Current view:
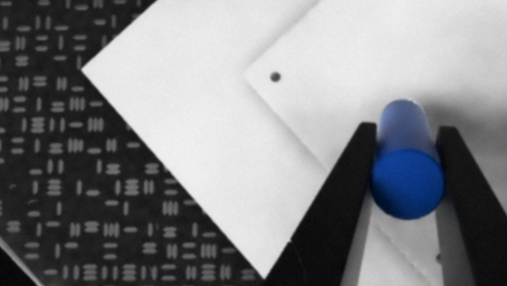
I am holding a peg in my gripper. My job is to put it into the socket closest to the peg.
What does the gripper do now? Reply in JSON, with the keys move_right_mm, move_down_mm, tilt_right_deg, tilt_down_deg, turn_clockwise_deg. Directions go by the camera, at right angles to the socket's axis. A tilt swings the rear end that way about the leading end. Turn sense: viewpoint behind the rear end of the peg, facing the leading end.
{"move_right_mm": 0.3, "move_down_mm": 0.5, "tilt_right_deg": 0, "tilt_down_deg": -12, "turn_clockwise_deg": 0}
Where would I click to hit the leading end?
[403, 122]
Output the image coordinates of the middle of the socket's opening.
[403, 122]
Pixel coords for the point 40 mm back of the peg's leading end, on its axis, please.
[406, 168]
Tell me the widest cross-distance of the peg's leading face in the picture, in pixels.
47 px
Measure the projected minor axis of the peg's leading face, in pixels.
46 px
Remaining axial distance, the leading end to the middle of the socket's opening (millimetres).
Hard to tell from nearly end-on: probably 6 to 21 mm. A look from the side would help.
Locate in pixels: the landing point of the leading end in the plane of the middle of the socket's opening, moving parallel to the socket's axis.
[402, 120]
